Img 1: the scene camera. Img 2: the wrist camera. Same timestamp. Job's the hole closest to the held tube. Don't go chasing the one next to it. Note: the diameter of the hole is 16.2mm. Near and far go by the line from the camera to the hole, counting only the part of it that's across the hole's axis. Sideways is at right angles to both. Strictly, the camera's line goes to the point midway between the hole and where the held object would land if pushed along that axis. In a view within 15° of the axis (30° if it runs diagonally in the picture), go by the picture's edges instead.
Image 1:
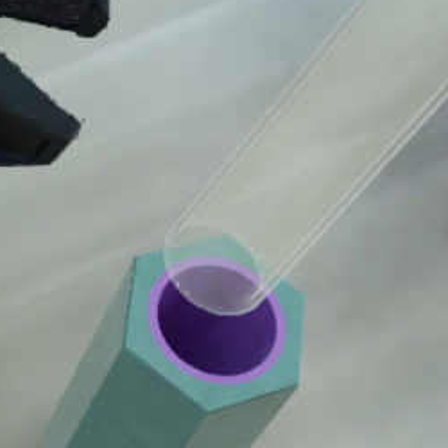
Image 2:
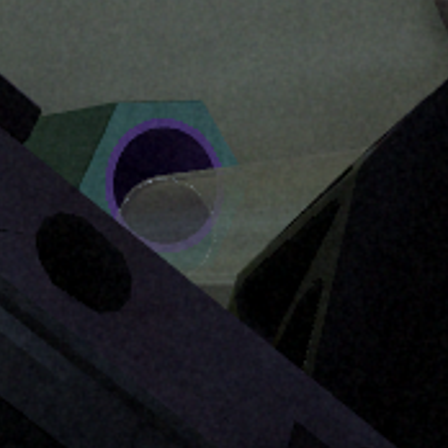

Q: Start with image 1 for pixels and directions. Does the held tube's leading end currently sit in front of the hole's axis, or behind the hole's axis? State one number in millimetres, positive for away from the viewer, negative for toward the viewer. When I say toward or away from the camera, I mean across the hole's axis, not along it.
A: +5
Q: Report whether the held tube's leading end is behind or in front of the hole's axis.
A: behind
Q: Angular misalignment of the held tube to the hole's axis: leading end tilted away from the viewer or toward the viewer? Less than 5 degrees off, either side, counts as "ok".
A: toward
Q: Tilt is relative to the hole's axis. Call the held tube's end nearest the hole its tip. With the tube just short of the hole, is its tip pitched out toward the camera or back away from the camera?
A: Out toward the camera
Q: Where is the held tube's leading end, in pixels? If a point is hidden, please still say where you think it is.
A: [214, 267]
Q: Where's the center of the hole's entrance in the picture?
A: [217, 319]
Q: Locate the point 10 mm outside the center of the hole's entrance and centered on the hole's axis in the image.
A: [241, 282]
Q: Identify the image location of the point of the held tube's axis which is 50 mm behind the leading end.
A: [420, 28]
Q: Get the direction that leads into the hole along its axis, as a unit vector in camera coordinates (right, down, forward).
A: [-0.39, 0.51, 0.77]
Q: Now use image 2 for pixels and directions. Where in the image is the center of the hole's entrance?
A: [165, 185]
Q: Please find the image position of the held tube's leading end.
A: [166, 229]
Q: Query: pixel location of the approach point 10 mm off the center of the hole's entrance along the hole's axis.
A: [199, 181]
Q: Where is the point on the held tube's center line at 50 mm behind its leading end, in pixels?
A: [289, 221]
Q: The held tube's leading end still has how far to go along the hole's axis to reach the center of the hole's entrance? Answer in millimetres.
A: 3 mm
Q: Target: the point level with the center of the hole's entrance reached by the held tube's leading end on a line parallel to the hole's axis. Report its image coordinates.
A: [158, 230]
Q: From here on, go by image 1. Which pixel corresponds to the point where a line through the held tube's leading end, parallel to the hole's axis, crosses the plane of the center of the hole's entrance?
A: [208, 276]
